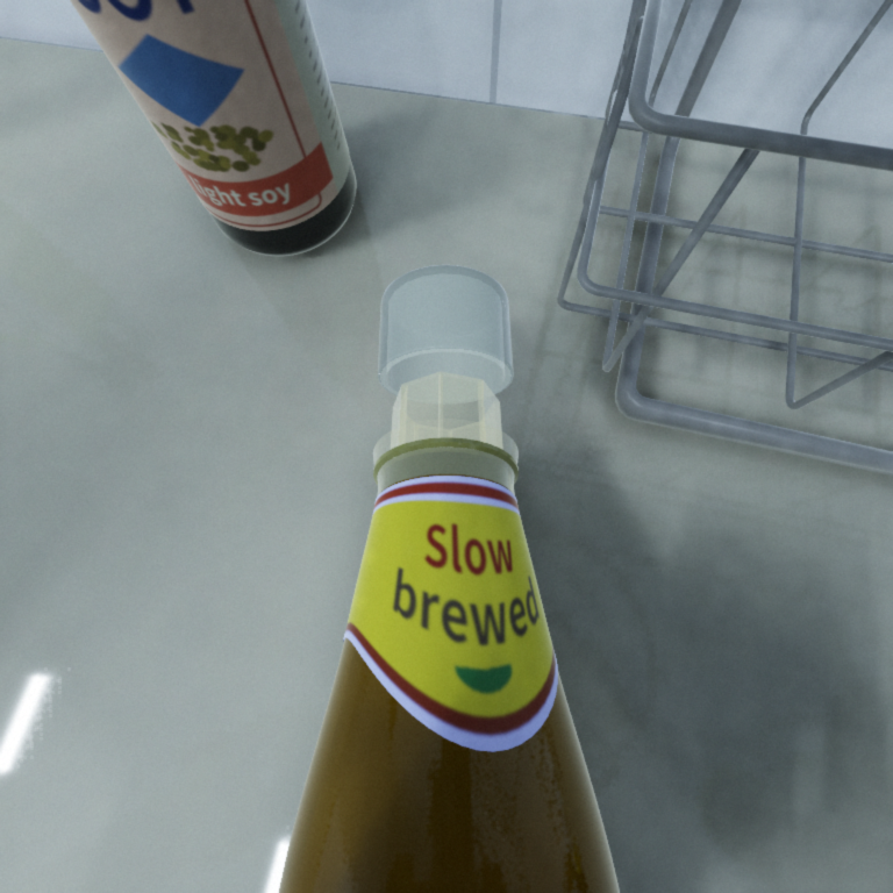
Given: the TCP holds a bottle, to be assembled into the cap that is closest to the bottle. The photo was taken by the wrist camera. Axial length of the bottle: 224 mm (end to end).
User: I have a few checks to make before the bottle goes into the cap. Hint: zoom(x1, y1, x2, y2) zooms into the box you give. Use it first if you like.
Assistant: zoom(190, 270, 670, 750)
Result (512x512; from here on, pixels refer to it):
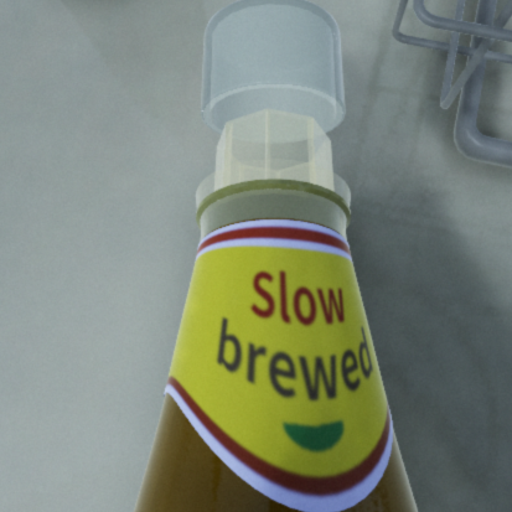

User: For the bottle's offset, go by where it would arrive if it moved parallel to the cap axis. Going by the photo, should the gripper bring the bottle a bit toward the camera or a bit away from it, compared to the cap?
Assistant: A bit toward the camera, 6.8 mm.

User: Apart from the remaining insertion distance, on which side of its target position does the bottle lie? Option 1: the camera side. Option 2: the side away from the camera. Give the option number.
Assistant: 2

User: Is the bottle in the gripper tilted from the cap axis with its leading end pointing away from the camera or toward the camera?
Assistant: Away

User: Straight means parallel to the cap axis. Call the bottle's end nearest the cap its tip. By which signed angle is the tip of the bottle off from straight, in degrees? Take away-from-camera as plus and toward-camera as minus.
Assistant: +12.7°
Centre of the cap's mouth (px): x=273, y=117
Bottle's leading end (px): x=273, y=143
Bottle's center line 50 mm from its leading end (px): x=274, y=367
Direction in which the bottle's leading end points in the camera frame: [-0.01, -0.87, 0.49]
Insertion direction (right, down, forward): [-0.01, -0.96, 0.29]
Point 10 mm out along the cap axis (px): x=273, y=159
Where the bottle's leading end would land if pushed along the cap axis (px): x=273, y=129
